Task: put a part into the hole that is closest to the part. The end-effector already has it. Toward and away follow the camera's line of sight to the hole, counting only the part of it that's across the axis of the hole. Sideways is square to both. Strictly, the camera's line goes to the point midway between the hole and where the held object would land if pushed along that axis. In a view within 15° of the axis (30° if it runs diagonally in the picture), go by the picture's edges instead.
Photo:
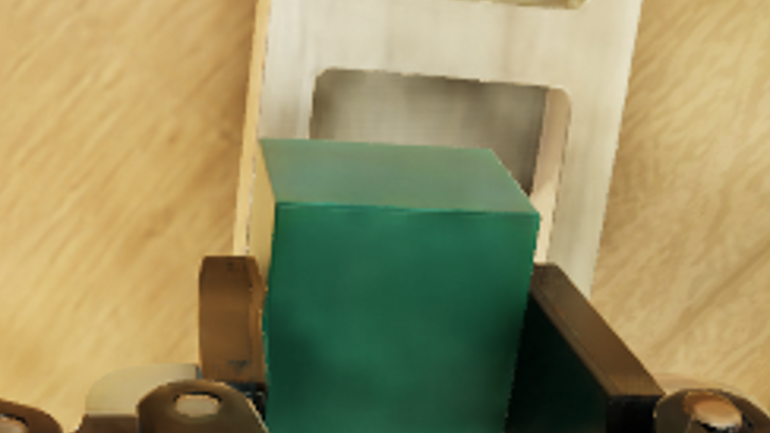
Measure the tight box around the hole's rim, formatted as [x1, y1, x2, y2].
[286, 66, 575, 340]

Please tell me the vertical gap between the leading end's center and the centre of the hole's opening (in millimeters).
14 mm

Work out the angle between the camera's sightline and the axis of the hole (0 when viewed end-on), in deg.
19.3°

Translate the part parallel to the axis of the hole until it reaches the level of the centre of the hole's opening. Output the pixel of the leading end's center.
[348, 226]

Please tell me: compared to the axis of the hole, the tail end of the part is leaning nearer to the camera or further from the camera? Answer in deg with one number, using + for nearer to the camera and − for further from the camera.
-6.4

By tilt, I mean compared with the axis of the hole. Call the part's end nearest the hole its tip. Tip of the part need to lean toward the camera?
No

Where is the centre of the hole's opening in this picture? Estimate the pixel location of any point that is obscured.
[427, 207]

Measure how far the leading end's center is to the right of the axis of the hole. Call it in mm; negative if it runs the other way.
-12

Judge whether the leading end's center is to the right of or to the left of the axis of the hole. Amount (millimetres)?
Left, 12 mm

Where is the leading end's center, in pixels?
[361, 255]

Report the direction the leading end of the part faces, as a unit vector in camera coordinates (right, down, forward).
[-0.03, -0.38, 0.92]

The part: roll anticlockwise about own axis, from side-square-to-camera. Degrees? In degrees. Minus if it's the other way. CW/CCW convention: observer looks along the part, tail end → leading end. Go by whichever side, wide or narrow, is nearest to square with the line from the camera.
-25.5
